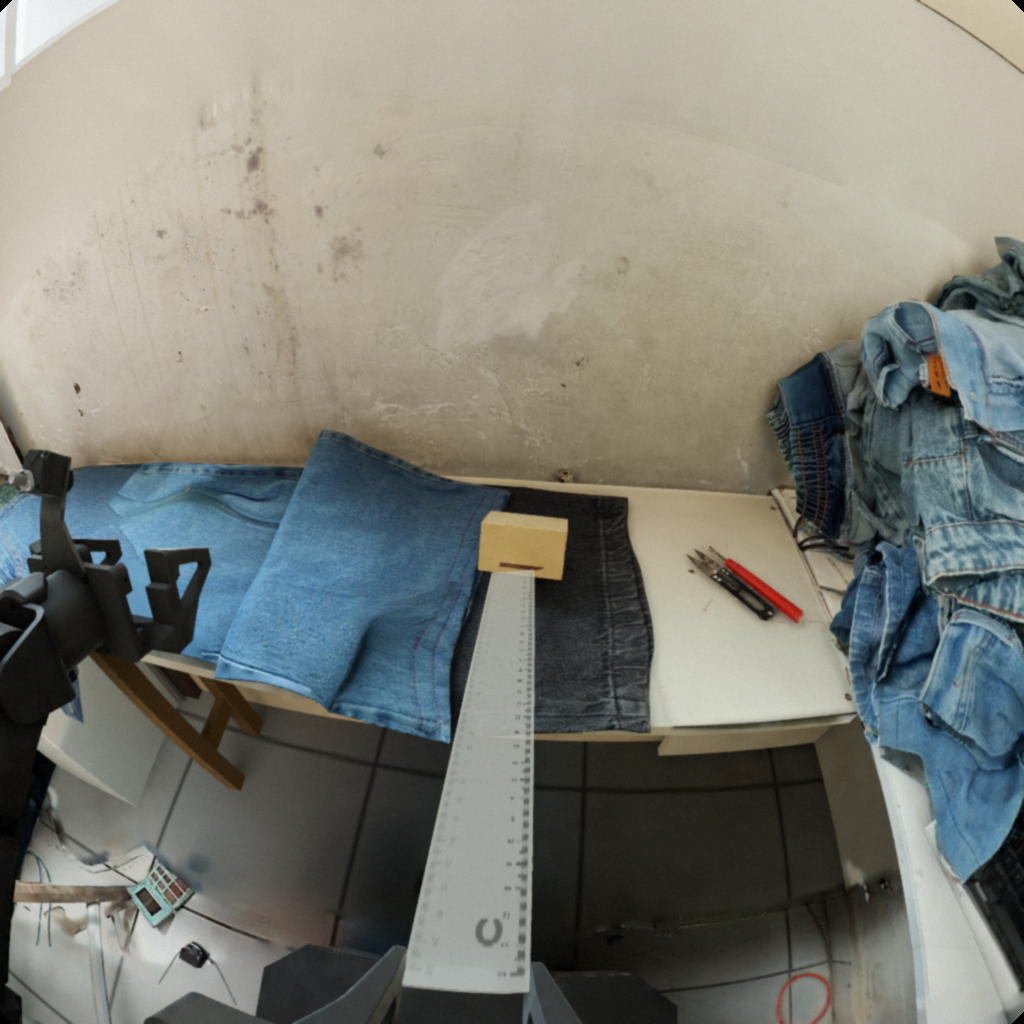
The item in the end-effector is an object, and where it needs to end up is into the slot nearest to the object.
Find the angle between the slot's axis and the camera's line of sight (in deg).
18 degrees
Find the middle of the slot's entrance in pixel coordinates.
(521,566)
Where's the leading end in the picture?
(513,572)
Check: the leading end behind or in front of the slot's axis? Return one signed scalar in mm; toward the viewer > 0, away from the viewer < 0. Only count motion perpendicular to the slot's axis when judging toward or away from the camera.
-5.1
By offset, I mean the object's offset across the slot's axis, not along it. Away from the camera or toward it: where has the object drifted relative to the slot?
Away from it
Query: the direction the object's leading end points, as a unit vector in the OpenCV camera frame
[0.04, -0.24, 0.97]
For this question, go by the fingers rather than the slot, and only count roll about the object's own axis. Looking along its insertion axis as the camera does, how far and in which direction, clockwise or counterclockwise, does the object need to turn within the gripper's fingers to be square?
It needs to turn 11° clockwise in the fingers.
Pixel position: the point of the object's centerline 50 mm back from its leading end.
(510,598)
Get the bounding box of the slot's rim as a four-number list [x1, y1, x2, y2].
[499, 562, 543, 570]
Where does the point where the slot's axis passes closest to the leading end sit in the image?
(520,568)
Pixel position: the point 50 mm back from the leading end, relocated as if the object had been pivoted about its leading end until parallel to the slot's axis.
(504,594)
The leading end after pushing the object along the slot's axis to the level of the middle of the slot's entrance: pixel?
(513,570)
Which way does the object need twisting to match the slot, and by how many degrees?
Clockwise, 10°
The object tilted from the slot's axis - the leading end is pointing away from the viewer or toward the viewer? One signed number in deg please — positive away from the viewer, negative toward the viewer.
-2
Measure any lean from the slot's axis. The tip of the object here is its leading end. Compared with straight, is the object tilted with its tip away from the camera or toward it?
It's tilted with its tip toward the camera.
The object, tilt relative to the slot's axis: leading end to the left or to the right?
Left
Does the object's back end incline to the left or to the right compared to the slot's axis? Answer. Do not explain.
Right
